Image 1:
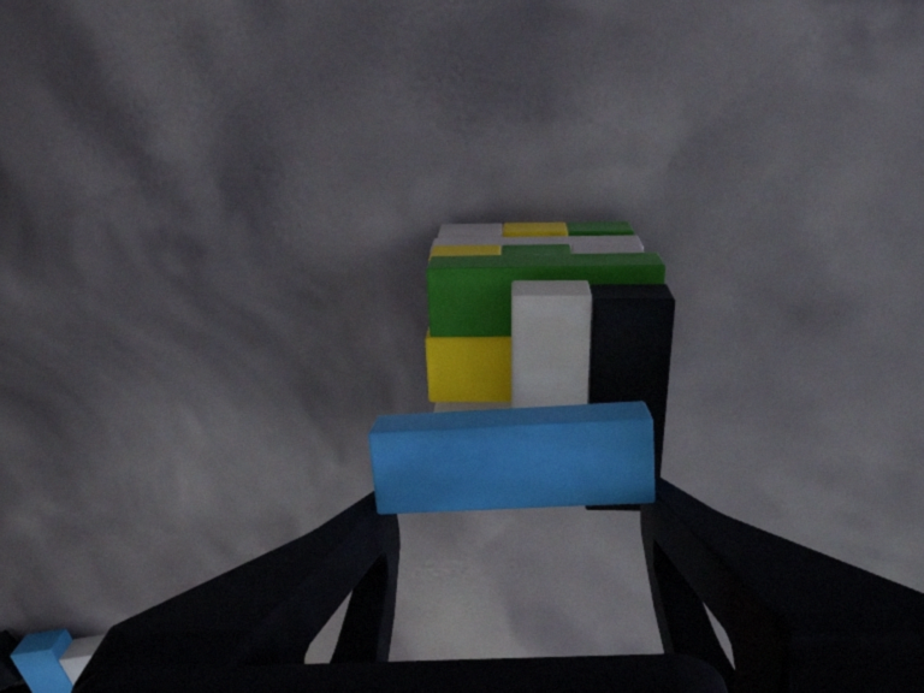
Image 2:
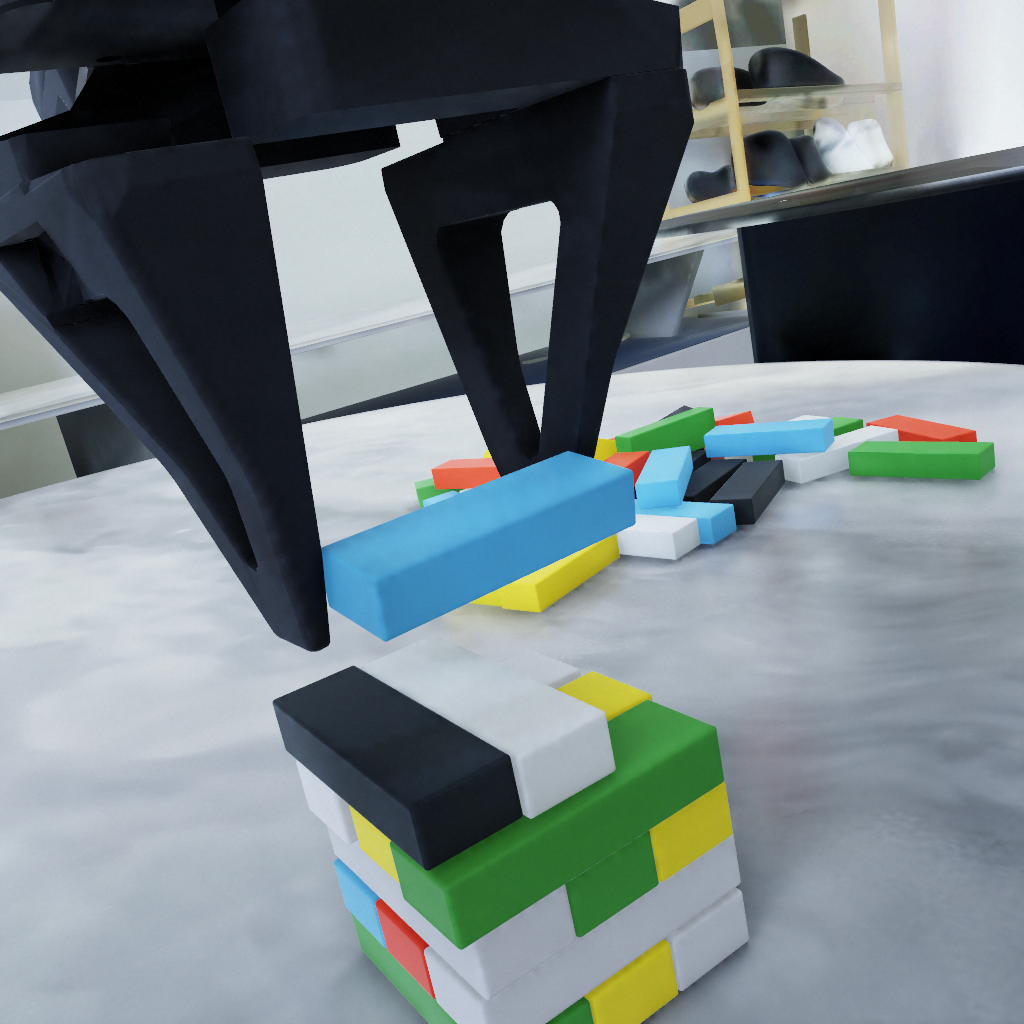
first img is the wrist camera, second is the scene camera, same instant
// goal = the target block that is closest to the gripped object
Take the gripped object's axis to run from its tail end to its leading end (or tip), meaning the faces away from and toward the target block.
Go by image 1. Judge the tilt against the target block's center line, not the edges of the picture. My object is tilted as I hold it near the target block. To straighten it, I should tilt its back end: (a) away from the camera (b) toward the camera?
a
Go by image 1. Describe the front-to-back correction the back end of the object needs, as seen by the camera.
Leaning away from the camera
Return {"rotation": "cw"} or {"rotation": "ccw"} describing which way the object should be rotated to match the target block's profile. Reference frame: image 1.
{"rotation": "cw"}
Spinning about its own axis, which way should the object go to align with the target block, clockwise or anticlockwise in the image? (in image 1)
It should go clockwise.
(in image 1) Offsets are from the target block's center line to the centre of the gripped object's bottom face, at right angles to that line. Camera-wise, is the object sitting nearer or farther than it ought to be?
farther
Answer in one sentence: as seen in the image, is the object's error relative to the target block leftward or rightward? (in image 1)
Its error is rightward.
